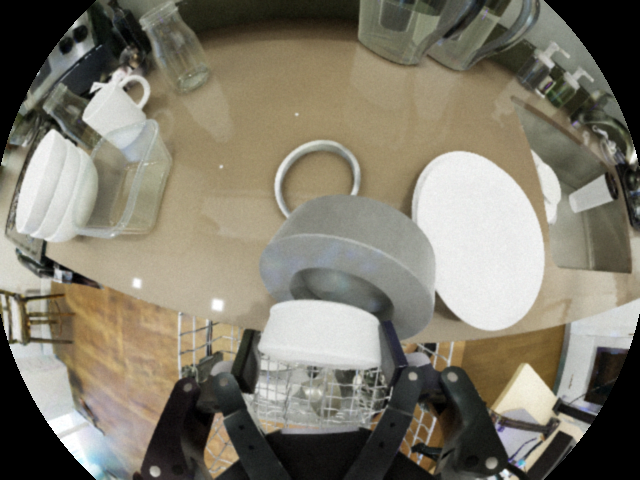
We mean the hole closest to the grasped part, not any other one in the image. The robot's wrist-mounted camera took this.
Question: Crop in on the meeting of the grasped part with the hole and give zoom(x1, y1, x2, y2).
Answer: zoom(200, 180, 450, 430)
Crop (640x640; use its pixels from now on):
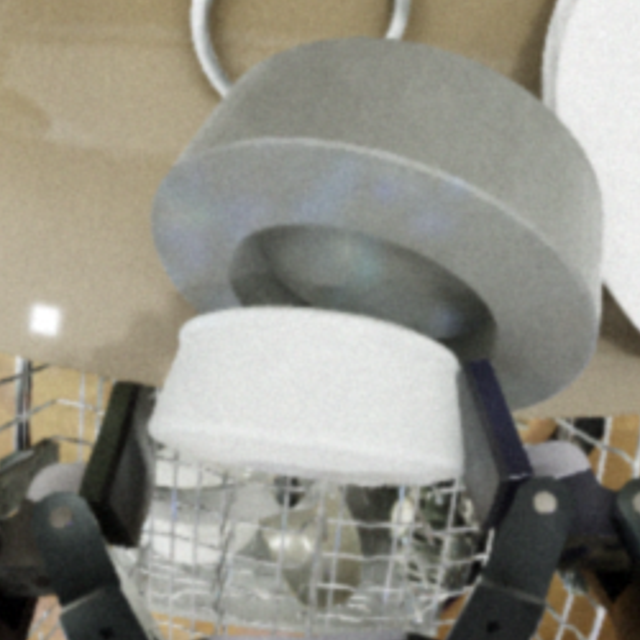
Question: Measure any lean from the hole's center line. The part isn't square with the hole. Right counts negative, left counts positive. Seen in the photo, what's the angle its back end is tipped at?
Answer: -14°
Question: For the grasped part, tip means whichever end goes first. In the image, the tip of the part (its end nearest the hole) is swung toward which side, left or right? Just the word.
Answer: left
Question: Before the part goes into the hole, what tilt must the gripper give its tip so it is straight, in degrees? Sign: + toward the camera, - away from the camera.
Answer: -7°
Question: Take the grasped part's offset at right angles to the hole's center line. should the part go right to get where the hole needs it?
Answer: yes
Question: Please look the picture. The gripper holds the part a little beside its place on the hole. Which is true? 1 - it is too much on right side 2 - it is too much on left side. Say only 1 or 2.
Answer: 2
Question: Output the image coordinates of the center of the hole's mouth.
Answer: (357,319)
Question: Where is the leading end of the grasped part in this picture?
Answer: (319,354)
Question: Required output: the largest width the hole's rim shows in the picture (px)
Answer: 284 px
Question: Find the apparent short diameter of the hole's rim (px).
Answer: 140 px
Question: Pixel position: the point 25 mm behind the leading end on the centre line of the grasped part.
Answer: (305,452)
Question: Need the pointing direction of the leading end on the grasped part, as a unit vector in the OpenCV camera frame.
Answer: [0.13, -0.79, 0.59]
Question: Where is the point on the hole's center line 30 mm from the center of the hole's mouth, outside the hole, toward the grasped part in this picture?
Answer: (317,422)
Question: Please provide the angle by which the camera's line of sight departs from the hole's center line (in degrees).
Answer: 62 degrees
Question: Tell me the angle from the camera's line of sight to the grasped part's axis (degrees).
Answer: 73 degrees
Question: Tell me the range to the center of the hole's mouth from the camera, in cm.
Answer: 15.1 cm
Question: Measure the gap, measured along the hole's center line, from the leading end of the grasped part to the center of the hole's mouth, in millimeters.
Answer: 13.0 mm
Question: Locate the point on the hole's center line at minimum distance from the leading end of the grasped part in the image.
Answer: (341,362)
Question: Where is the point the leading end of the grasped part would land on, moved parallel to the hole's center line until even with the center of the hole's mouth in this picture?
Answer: (336,311)
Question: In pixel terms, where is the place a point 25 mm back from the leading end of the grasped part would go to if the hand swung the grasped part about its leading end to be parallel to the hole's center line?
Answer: (281,443)
